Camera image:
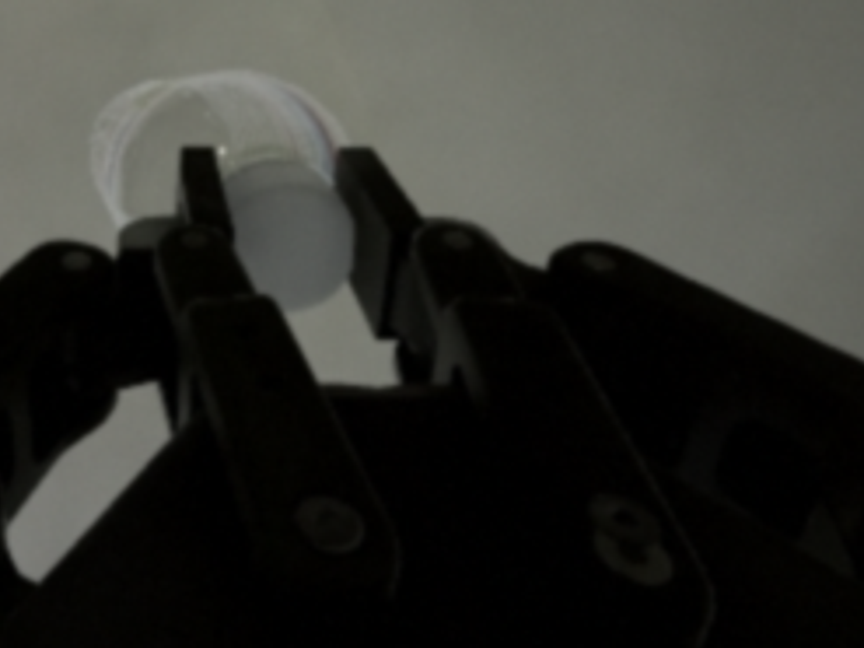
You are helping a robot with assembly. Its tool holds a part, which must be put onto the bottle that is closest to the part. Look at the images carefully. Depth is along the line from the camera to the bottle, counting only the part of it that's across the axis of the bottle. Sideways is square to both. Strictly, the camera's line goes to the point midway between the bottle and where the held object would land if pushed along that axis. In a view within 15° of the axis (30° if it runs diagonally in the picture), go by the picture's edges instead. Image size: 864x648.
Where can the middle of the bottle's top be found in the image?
(269, 210)

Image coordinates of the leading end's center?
(272, 222)

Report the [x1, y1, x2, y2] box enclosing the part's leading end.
[204, 157, 341, 284]

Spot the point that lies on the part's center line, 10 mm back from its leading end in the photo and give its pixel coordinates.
(281, 241)

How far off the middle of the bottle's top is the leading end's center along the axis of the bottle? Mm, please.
11.9 mm

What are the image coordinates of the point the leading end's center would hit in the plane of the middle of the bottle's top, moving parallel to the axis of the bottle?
(257, 214)

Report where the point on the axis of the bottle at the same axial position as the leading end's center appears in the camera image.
(285, 218)

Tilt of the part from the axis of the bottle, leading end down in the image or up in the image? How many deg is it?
14° up

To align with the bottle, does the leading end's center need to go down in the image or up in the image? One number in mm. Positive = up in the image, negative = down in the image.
2.0

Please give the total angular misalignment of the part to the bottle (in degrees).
14
